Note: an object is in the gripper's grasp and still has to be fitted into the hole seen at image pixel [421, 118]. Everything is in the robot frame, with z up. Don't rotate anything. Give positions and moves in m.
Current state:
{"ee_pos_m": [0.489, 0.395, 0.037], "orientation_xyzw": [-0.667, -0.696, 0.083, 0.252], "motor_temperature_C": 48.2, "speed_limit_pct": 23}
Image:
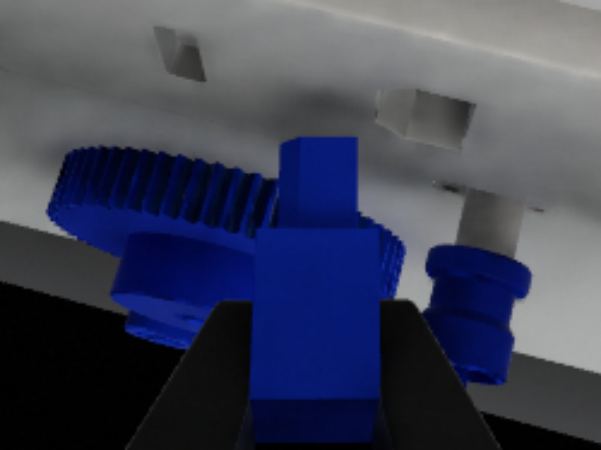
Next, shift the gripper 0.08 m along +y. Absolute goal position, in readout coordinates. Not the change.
[0.489, 0.475, 0.037]

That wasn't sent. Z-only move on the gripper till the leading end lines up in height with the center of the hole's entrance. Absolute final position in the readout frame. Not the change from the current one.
[0.489, 0.395, 0.029]
